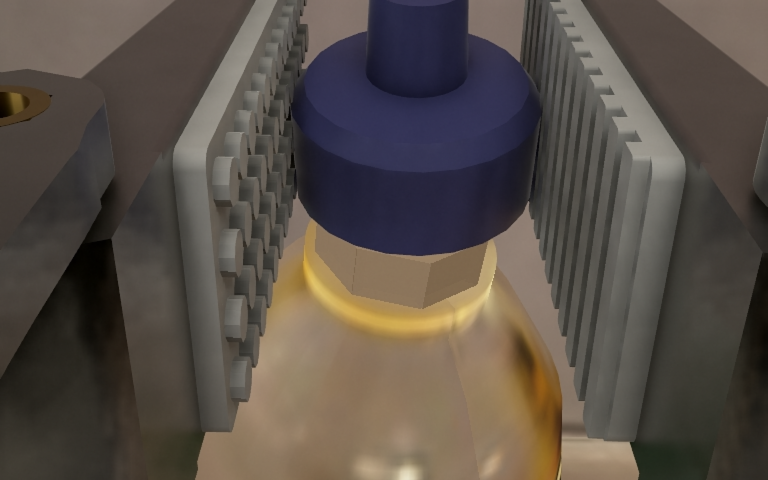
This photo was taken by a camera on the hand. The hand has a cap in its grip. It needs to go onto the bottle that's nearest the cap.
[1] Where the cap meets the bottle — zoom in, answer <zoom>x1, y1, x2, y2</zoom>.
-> <zoom>190, 0, 650, 460</zoom>
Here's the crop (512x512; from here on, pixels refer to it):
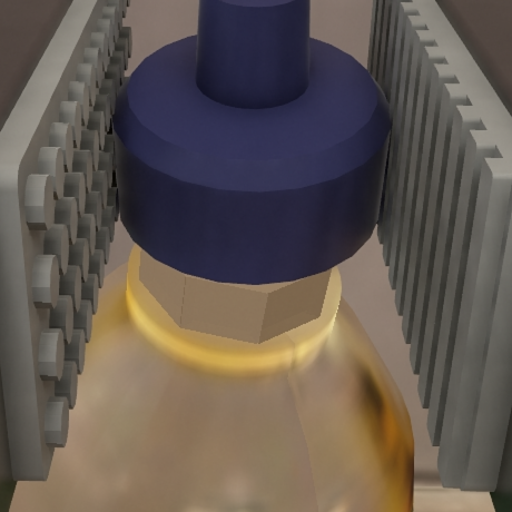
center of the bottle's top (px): [244, 222]
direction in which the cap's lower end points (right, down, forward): [0.00, 0.75, 0.66]
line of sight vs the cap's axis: 53°
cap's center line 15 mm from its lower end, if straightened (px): [270, 61]
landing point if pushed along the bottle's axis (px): [244, 223]

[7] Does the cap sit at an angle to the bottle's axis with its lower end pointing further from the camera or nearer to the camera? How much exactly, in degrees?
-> 1° nearer

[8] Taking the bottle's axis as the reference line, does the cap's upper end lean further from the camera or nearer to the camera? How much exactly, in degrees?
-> 1° further
